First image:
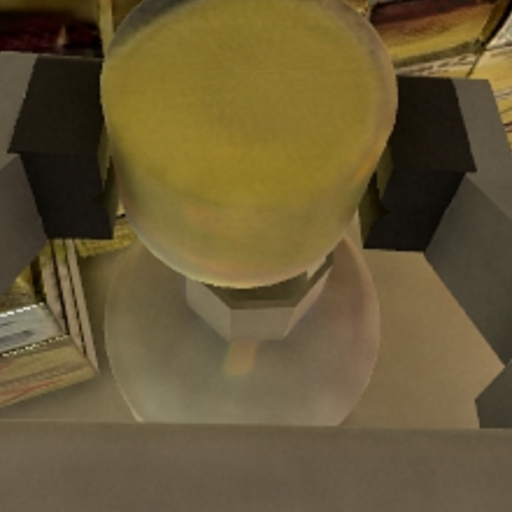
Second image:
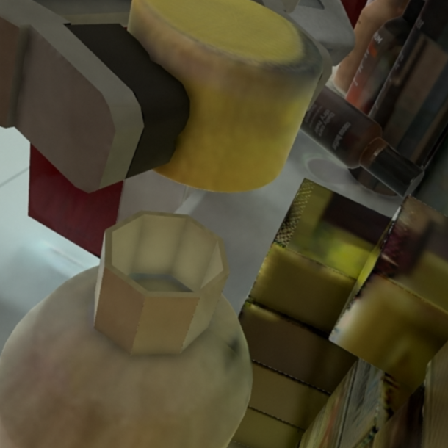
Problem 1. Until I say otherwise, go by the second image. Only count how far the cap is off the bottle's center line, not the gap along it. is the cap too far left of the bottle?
no
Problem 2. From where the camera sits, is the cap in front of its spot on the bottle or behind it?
behind
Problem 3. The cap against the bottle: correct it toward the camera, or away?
toward the camera
